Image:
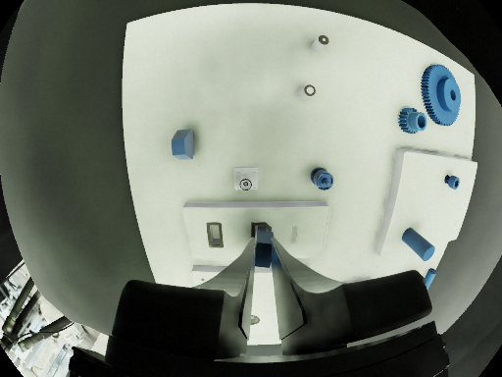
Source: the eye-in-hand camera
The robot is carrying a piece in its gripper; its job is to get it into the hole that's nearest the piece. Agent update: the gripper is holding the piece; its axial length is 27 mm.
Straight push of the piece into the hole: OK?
Yes. It's lined up and straight, so push it straight in.
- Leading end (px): (261, 235)
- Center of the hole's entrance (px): (261, 235)
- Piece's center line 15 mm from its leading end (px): (262, 246)
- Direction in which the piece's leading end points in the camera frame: [0.00, -0.32, 0.95]
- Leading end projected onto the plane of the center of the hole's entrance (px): (261, 235)
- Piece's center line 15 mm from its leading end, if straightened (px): (262, 245)
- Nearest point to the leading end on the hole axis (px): (261, 235)
